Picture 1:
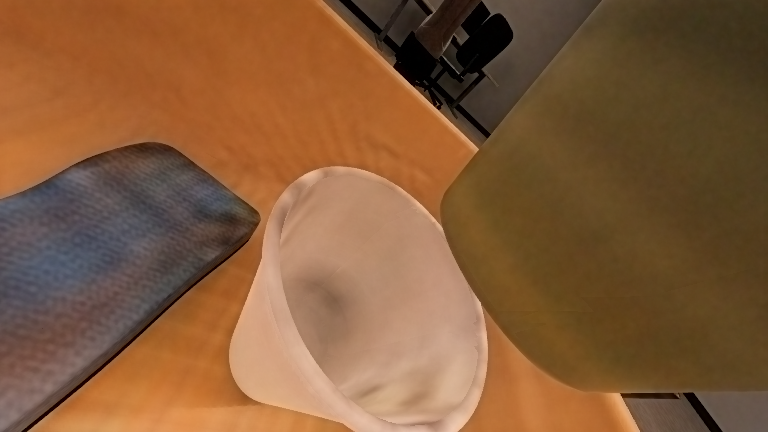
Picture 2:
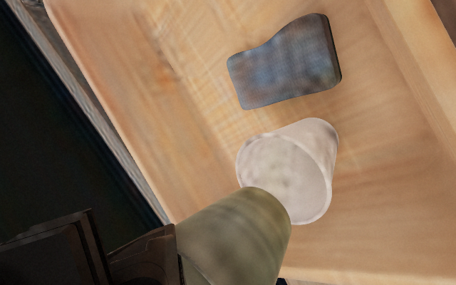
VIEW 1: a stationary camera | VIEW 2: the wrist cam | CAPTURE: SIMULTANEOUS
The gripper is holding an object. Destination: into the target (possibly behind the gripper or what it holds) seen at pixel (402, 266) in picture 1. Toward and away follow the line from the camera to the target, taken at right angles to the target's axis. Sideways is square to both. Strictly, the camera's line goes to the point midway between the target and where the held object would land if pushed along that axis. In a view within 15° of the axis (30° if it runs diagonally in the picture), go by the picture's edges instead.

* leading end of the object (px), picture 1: [508, 271]
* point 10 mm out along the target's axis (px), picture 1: [424, 252]
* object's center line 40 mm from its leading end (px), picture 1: [706, 163]
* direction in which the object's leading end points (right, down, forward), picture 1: [-0.60, 0.60, 0.53]
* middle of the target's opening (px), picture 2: [276, 181]
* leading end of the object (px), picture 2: [260, 215]
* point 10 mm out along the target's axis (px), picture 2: [271, 187]
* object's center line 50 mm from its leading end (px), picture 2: [223, 260]
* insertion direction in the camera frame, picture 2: [0.60, -0.37, 0.71]
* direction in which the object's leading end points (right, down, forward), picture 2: [0.58, -0.33, 0.75]
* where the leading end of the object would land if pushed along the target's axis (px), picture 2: [275, 196]
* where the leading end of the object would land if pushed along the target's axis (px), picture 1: [432, 306]

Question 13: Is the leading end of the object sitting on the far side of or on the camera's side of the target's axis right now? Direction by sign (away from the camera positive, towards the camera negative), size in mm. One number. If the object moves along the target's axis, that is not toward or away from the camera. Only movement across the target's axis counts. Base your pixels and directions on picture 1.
3.8

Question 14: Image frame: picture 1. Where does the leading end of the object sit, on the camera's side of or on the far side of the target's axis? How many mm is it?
far side, 3.8 mm

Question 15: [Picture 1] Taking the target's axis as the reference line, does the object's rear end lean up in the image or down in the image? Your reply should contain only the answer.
up

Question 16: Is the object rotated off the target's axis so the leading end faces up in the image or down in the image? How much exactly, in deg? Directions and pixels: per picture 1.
down, 3.3°

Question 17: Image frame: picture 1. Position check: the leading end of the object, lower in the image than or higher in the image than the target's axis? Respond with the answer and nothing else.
lower

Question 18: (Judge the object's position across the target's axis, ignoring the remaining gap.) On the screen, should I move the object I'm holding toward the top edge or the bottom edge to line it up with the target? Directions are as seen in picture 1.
top

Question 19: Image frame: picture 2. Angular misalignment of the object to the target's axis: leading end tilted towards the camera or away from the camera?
away

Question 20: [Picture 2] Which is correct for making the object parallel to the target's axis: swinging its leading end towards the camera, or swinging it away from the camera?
towards
